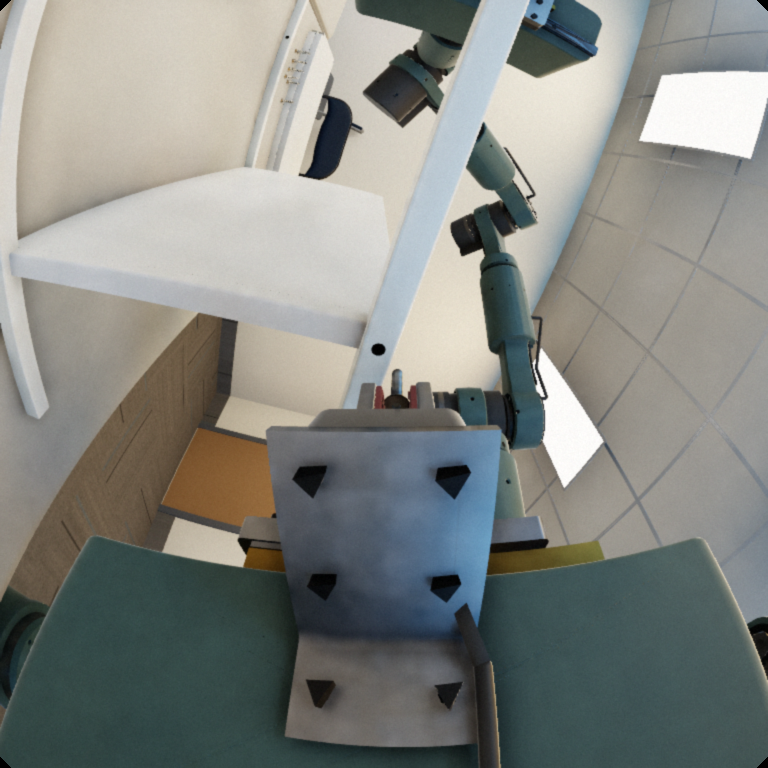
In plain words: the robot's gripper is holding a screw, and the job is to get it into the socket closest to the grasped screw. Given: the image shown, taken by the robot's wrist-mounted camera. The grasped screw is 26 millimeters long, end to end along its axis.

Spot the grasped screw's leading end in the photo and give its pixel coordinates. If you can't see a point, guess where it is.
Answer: (397, 373)
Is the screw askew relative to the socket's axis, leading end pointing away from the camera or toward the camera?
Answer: Away
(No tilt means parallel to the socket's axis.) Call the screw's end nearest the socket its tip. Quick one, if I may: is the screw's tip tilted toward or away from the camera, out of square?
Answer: Away
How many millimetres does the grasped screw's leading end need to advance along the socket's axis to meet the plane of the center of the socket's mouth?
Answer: 7 mm
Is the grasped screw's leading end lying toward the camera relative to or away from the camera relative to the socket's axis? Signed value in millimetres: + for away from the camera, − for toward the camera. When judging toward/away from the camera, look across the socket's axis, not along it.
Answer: +8
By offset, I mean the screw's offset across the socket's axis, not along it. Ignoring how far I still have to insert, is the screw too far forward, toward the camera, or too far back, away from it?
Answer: It's too far back.
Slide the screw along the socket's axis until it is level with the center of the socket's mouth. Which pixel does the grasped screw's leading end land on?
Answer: (396, 364)
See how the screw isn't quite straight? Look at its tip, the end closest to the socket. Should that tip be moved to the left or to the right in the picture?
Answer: Left
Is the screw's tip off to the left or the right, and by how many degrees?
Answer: The right, 3°
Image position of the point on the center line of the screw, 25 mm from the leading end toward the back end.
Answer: (396, 405)
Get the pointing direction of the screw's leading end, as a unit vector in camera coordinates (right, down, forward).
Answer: [0.05, -0.51, 0.86]
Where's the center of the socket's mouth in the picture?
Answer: (378, 349)
